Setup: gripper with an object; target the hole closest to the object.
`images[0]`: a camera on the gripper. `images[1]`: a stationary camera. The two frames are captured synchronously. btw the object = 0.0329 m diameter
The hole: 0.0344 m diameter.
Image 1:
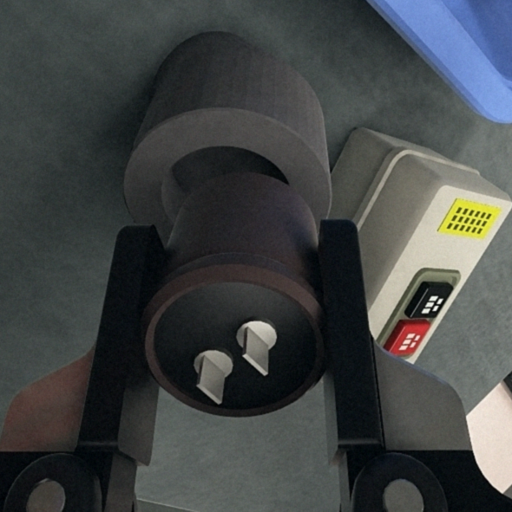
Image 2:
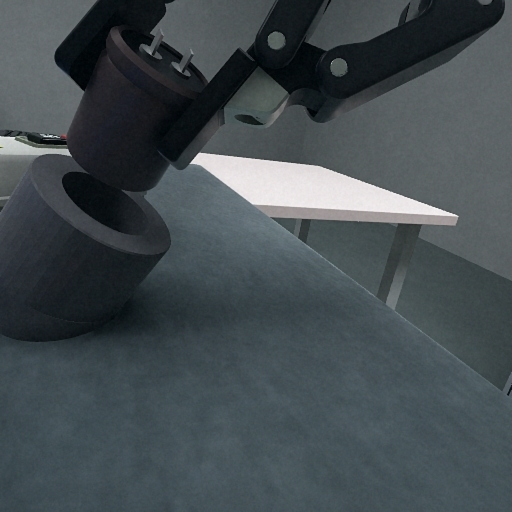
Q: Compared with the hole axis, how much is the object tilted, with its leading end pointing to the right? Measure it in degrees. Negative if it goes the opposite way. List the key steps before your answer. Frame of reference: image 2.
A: Leading end at (114, 159)
30 mm back along its center line: (153, 85)
If it were straight, that would be at (164, 88)
The difference has a component of 9.4 px to the left
At about 3.48 px/mm, that's 9.4 / 3.48 = 2.7 mm
Its rear end leans asin(2.7 / 30) = 5° that way, so its leading end points to the right
Answer: 5
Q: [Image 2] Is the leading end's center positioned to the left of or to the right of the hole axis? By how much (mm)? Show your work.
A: Leading end at (114, 159), hole at (108, 203)
Gap along the axis ≈ 15.3 mm
Pushed straight in, it lands at (92, 192)
Its miss has a component of 19.5 px to the left
Scale that way ≈ 2.97 px/mm
Offset = 19.5 / 2.97 = 6.6 mm
Answer: Left, 6.6 mm
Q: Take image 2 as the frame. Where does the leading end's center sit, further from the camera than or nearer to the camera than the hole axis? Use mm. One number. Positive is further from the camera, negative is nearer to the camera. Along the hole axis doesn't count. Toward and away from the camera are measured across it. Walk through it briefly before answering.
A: Image 2: leading end at (114, 159), hole at (108, 203)
Image 1: leading end at (246, 233), hole at (226, 200)
Let g be the gap along the axis, d the offset away from image 2's camera, and s the offset to the right in image 2
s ≈ -6.6 mm
In image 2 it looks 13.7 mm out along the axis: 0.91 g + 0.41 d + 0.01 s = 13.7
In image 1 it looks 5.5 mm across the axis (right is positive): 0.48 d - 0.88 s = 5.5
Solving: g = 15.4 mm, d = -0.6 mm
Answer: -0.6
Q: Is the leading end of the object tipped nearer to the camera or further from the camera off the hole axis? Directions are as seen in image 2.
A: Further
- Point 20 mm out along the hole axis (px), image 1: (219, 255)
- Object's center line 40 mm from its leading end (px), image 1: (234, 356)
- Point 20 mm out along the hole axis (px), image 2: (139, 160)
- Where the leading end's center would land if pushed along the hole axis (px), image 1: (249, 192)
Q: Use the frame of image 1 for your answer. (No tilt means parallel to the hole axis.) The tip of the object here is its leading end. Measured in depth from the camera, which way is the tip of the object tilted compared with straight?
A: Away from the camera
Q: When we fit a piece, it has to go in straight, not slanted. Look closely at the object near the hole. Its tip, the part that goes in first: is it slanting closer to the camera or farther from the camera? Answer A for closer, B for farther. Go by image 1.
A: B
